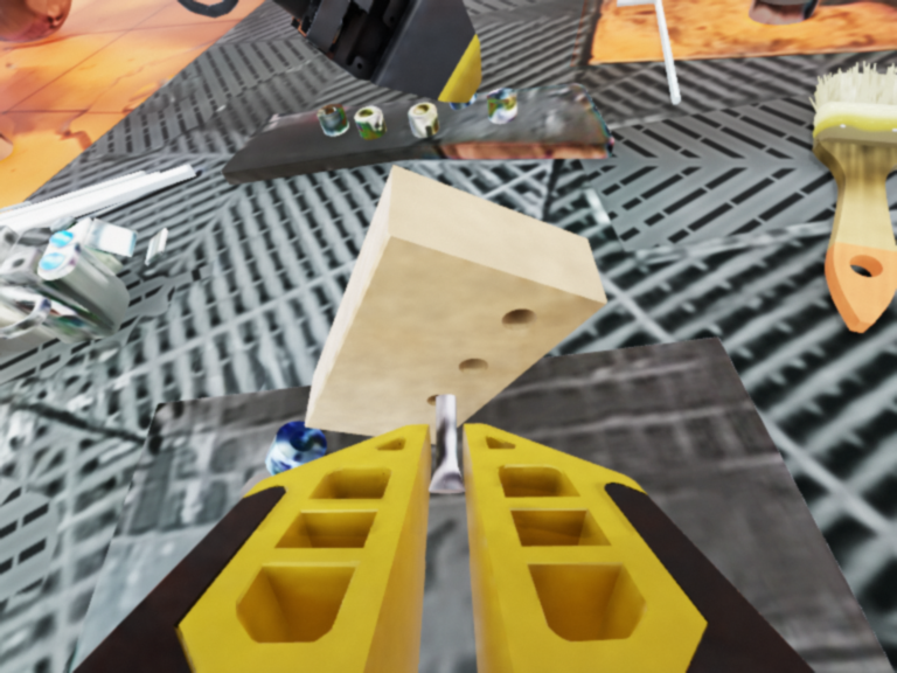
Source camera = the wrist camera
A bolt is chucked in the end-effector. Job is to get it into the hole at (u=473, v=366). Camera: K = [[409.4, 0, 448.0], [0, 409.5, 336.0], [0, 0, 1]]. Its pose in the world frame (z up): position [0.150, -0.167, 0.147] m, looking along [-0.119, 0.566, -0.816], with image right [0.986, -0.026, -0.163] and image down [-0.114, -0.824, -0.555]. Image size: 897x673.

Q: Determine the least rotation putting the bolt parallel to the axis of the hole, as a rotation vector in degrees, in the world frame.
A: [-8, 0, 2]
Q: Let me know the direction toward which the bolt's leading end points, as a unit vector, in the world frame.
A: [0.04, 0.99, 0.13]
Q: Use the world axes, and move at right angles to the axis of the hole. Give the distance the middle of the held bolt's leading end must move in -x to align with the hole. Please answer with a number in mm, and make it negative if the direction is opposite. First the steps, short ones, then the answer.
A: Move right ≈ 7.3 mm, along [0.99, 0.00, -0.12]
Move away from the camera ≈ -1.7 mm, along [-0.12, 0.00, -0.99]
x: 7.3 × 0.99 + -1.7 × -0.12 = 7.4 mm
=> -7.4
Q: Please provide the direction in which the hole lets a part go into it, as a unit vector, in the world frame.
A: [0.00, 1.00, 0.00]
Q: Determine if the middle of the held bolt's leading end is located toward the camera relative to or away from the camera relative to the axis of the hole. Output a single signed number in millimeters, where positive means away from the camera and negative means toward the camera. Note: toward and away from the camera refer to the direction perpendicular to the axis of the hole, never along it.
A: 1.7
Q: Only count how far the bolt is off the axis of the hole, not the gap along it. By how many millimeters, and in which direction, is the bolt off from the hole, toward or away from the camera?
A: 1.7 mm away from the camera
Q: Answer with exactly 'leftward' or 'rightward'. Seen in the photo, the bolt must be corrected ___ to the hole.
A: rightward
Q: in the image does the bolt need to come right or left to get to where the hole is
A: right
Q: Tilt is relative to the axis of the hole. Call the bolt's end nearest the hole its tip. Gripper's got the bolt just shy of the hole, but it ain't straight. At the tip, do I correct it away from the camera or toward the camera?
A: Away
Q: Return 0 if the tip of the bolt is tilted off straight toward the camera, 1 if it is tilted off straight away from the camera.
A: 0
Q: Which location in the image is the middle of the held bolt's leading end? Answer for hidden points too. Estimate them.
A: (445, 397)
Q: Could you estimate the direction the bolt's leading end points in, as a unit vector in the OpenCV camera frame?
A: [-0.01, -0.89, 0.45]
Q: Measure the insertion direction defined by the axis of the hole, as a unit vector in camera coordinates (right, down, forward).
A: [-0.03, -0.82, 0.57]
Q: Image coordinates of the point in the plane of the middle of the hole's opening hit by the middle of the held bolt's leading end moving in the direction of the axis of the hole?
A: (445, 371)
